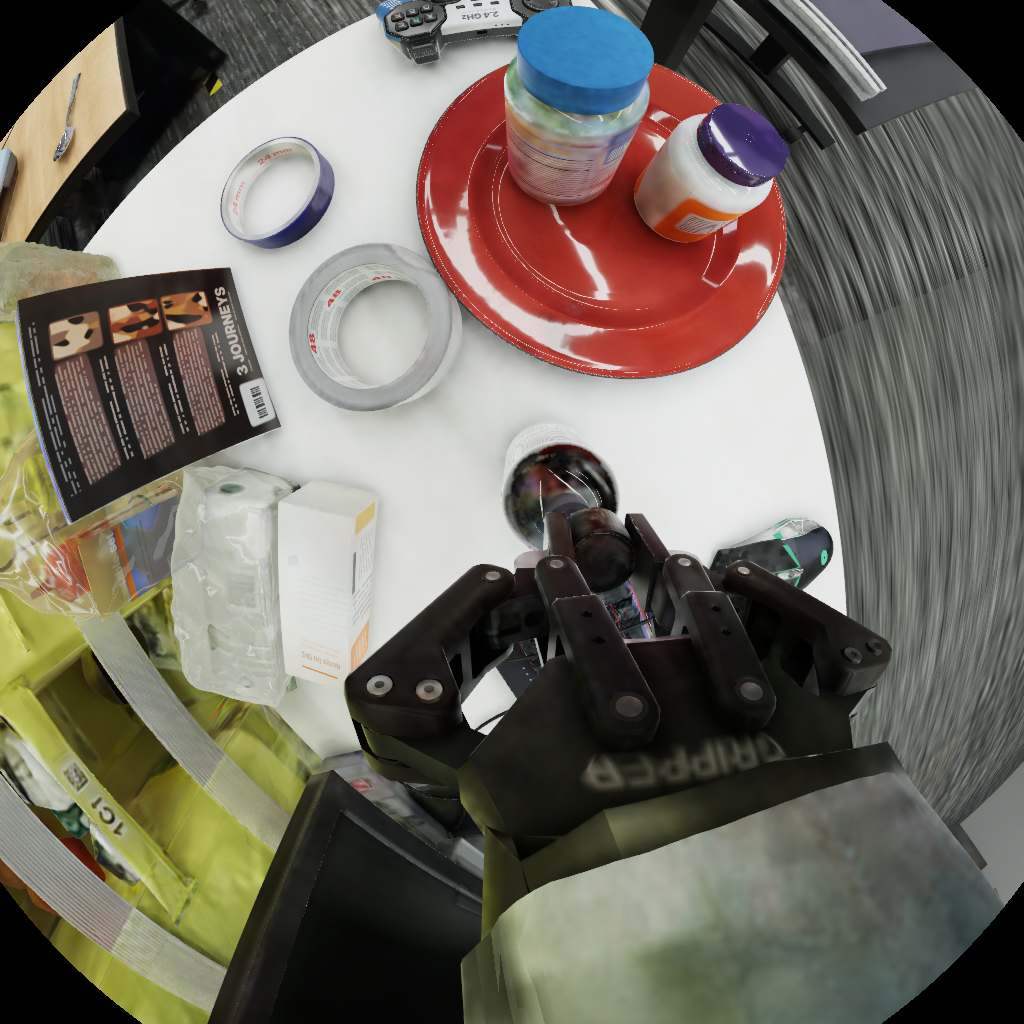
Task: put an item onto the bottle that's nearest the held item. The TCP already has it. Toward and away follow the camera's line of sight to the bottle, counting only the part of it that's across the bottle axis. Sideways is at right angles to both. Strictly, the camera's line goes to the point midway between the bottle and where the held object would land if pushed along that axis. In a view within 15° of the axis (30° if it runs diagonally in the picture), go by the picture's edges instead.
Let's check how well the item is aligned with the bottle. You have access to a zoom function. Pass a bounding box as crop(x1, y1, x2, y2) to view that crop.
crop(500, 450, 650, 600)
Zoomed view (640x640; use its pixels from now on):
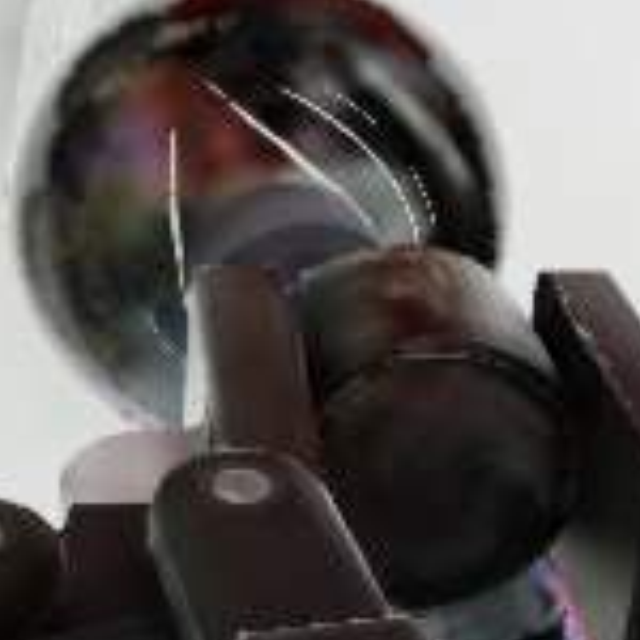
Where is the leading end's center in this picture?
(391, 374)
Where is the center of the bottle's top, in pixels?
(307, 333)
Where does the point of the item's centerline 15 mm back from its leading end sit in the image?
(422, 456)
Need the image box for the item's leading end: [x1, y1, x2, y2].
[247, 242, 533, 498]
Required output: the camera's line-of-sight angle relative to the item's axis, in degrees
30 deg
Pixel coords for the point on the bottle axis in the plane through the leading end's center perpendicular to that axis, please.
(319, 365)
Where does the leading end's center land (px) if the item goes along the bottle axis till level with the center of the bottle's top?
(377, 343)
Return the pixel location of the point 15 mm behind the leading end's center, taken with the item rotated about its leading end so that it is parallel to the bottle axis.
(421, 440)
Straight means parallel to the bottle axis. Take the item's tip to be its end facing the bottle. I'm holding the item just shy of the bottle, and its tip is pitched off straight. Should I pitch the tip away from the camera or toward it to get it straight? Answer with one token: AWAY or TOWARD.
AWAY
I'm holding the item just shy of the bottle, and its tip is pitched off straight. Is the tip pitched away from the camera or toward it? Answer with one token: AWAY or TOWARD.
TOWARD
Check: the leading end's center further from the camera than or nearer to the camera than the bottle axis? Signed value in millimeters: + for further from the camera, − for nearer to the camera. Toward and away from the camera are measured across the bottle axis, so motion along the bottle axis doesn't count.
3.7
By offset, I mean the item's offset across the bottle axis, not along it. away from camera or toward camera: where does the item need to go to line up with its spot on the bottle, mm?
toward camera, 3.7 mm
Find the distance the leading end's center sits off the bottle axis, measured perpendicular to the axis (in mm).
6.9 mm
